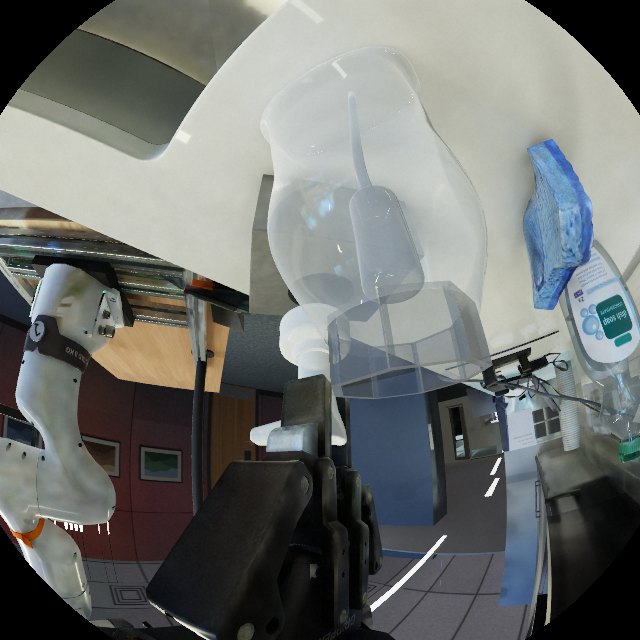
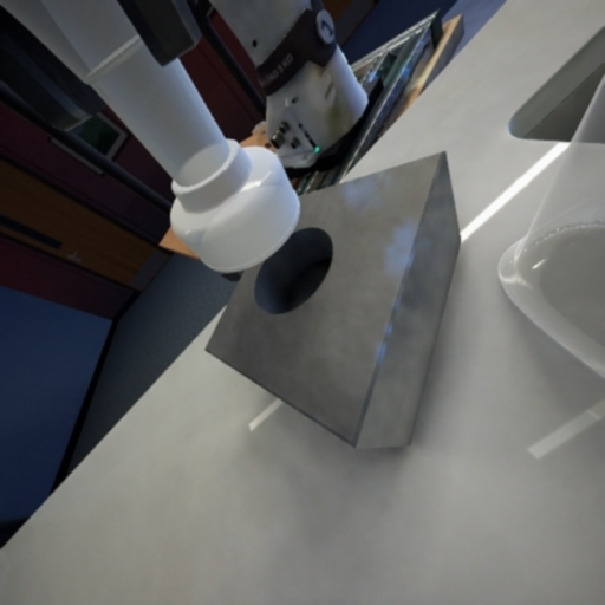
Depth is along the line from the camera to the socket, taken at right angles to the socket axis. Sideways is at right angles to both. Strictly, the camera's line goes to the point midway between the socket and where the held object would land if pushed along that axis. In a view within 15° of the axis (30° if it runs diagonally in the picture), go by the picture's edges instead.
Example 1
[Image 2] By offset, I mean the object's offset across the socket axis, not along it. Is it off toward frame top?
Yes
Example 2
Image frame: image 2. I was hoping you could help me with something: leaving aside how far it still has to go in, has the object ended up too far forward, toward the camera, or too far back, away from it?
back
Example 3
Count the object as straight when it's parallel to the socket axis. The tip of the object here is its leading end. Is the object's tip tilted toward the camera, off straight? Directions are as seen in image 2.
No.
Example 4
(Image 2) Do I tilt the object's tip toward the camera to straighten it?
Yes.
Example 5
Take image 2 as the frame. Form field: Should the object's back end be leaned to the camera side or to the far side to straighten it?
The back end should be leaned 12.7° to the far side.
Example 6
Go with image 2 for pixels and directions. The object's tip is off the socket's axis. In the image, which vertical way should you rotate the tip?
Up
